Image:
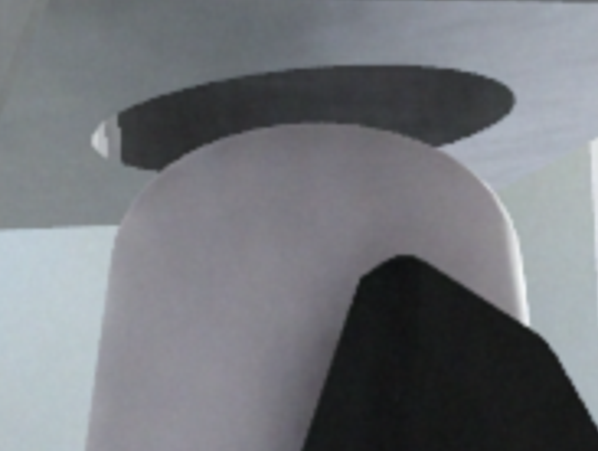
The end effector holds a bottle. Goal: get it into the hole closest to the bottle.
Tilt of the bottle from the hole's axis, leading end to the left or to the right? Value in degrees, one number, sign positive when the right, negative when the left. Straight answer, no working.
4
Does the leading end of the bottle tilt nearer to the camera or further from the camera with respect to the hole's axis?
further
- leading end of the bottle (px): [317, 254]
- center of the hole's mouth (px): [306, 127]
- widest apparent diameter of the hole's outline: 425 px
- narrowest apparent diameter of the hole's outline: 103 px
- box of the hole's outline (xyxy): [92, 64, 515, 176]
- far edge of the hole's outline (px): [311, 171]
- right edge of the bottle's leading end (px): [516, 244]
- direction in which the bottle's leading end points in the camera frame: [-0.04, -0.68, 0.73]
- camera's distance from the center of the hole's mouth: 11.1 cm
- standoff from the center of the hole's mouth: 10.0 mm
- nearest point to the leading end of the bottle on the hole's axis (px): [319, 254]
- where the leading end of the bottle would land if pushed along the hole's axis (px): [304, 126]
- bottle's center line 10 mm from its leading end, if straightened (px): [330, 388]
